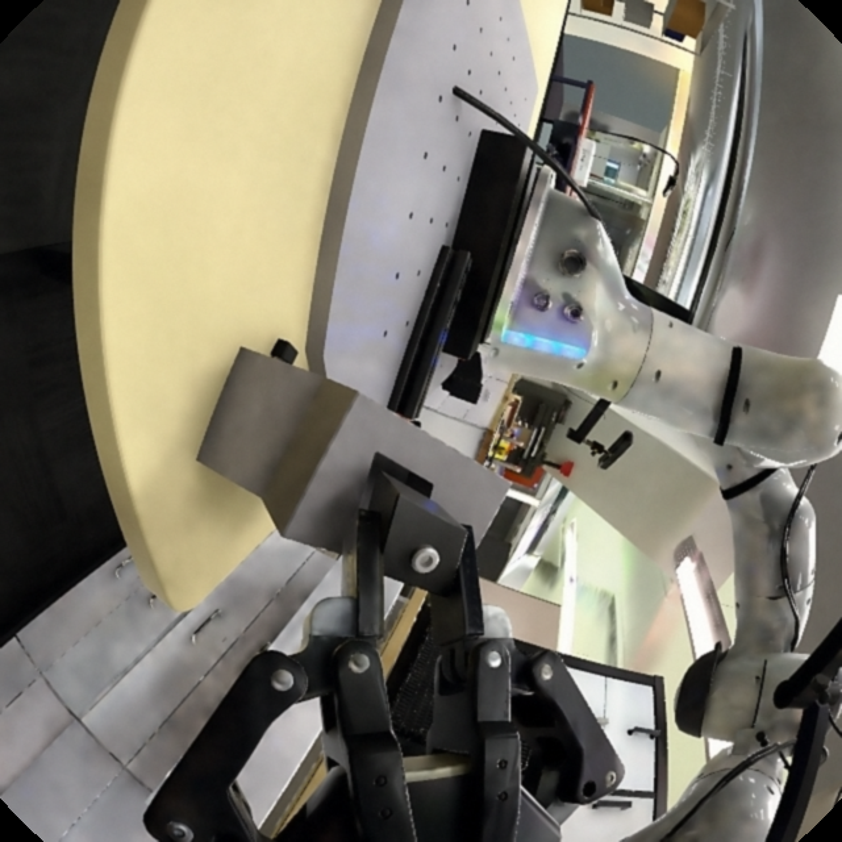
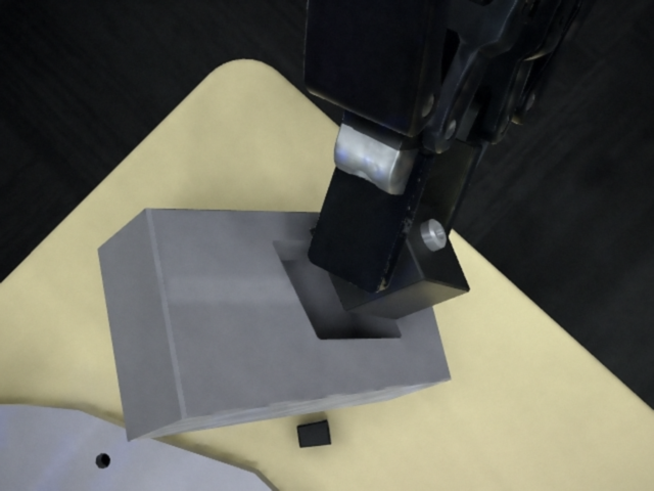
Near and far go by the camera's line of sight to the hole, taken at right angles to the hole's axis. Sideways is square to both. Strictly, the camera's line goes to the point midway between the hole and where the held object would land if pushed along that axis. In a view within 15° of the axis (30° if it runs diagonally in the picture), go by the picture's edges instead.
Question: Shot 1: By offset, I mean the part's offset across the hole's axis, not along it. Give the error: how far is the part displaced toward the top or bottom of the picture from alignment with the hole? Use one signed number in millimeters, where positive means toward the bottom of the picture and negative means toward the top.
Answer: +2.1 mm
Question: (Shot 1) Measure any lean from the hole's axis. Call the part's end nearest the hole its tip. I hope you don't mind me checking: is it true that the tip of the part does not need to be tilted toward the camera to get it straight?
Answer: No
